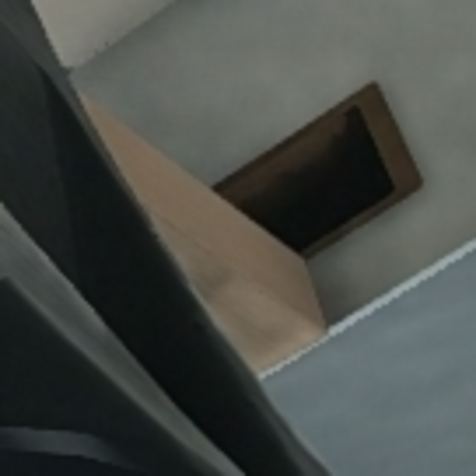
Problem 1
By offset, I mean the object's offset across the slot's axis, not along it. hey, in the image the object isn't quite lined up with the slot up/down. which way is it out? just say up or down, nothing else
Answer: down
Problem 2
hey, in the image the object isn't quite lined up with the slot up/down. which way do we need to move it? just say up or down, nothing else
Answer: up
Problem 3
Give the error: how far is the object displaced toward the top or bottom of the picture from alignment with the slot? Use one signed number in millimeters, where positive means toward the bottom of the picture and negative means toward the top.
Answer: +11.0 mm
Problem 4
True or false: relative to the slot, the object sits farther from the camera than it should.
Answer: False
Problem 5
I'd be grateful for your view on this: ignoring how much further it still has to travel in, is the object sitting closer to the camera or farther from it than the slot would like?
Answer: closer
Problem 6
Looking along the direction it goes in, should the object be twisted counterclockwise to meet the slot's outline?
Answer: Yes.
